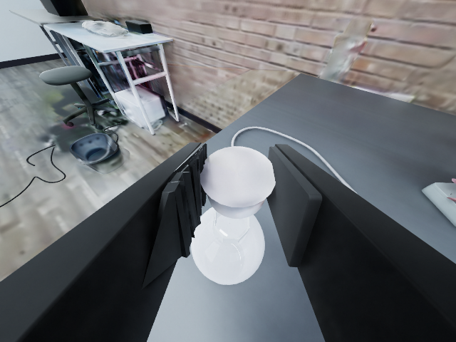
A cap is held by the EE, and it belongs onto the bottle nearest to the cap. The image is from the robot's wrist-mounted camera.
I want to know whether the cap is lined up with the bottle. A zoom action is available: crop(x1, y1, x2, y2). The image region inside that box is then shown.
crop(180, 150, 290, 260)
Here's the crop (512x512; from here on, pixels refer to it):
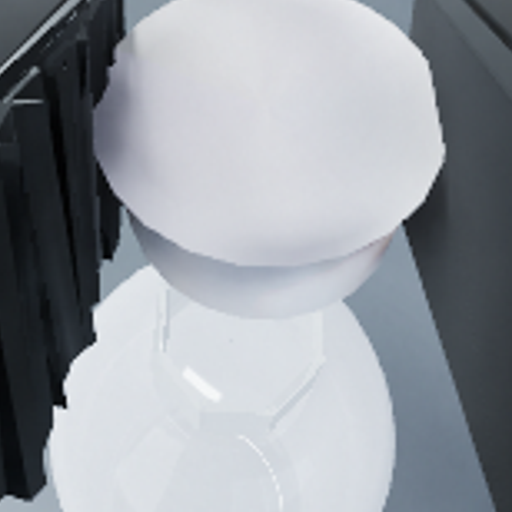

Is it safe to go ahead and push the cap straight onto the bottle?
Not yet. Swing the cap's back end 3 deg right, pivoting on its leading end. Shift the cap 5.5 mm closer to the camera. Then guide it straight on.
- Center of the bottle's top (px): (239, 322)
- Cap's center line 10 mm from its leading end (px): (264, 138)
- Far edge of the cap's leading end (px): (280, 84)
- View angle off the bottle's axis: 20 deg
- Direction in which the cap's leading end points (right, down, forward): [0.02, 0.62, 0.79]
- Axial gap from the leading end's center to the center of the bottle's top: 29.5 mm
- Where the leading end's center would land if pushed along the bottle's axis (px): (244, 287)
